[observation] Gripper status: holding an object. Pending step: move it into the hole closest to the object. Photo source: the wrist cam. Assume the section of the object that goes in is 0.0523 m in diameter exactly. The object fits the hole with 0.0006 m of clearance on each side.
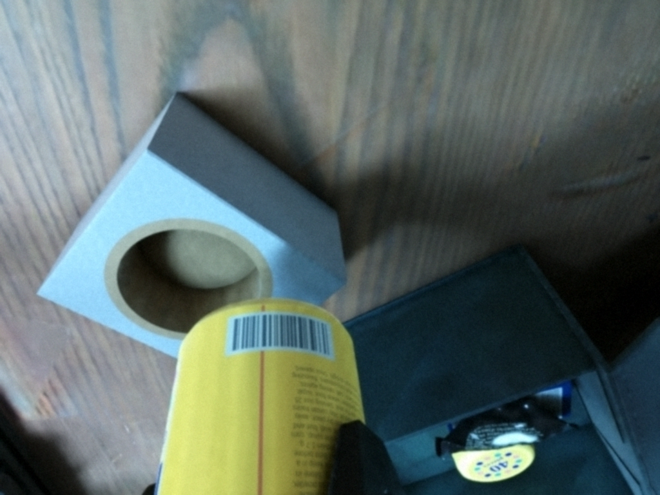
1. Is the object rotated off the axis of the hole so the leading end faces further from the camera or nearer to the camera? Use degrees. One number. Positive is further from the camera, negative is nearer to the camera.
-8
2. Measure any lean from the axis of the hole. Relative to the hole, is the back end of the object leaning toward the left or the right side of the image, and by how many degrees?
Toward the right side, 3 degrees
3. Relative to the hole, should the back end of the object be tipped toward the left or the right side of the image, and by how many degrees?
Toward the left side, 3 degrees
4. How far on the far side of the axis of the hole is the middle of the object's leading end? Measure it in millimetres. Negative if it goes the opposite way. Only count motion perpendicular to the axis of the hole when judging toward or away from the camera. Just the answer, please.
-16
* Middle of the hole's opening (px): (190, 286)
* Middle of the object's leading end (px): (267, 342)
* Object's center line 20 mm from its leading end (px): (267, 404)
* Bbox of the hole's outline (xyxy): [116, 229, 261, 333]
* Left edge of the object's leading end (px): (186, 337)
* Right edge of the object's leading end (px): (343, 347)
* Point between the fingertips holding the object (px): (266, 467)
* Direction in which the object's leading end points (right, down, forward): [-0.08, -0.72, 0.69]
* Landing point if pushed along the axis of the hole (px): (271, 262)
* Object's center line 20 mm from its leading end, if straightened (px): (265, 399)
